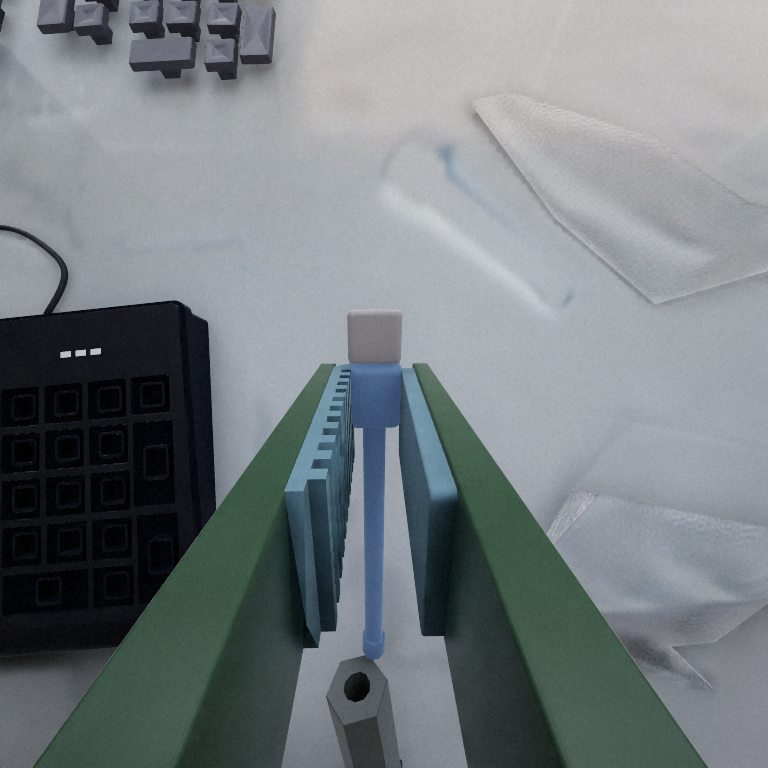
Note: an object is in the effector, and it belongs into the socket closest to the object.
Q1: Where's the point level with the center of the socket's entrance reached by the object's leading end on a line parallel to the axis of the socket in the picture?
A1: [374, 651]

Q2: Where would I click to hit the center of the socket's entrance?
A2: [357, 686]

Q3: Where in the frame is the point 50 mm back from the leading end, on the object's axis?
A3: [371, 535]

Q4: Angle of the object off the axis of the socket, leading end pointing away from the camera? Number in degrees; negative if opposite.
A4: 2

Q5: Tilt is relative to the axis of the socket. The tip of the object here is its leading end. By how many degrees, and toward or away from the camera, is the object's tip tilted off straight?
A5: 2 degrees, away from the camera.

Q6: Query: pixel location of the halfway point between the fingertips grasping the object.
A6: [374, 411]

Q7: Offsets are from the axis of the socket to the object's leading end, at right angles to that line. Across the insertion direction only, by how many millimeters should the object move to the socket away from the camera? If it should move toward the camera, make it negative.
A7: -8.0 mm

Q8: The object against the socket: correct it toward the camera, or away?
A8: toward the camera

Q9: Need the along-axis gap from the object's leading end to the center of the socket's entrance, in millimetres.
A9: 0.9 mm

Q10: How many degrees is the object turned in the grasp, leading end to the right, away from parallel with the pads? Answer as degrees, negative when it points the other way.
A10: 0

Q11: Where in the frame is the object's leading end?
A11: [373, 649]

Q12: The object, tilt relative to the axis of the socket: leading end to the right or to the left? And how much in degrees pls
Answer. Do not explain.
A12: left, 5°

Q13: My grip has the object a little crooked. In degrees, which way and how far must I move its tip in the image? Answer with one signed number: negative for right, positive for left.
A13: -5°
